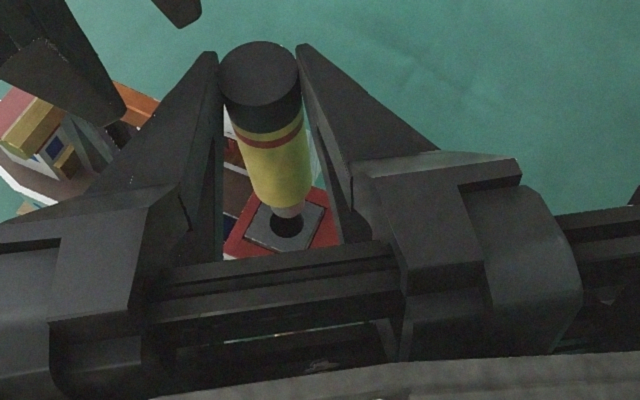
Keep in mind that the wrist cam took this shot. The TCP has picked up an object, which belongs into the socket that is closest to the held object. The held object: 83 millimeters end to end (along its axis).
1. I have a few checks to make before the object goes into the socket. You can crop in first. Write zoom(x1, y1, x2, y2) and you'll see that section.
zoom(210, 130, 370, 290)
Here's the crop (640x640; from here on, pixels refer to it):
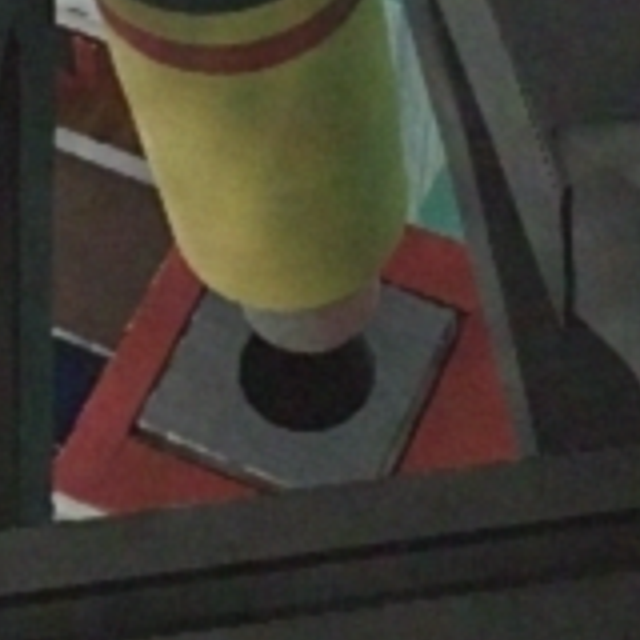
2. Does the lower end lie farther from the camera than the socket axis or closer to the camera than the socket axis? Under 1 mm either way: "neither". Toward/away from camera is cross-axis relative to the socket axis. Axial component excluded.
farther
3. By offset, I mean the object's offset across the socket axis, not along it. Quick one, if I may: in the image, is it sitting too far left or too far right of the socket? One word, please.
right
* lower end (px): [313, 300]
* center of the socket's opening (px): [307, 369]
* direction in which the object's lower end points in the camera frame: [0.05, 0.44, 0.90]
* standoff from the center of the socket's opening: 14 mm
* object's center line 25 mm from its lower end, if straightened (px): [308, 178]
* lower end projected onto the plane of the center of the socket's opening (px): [315, 357]
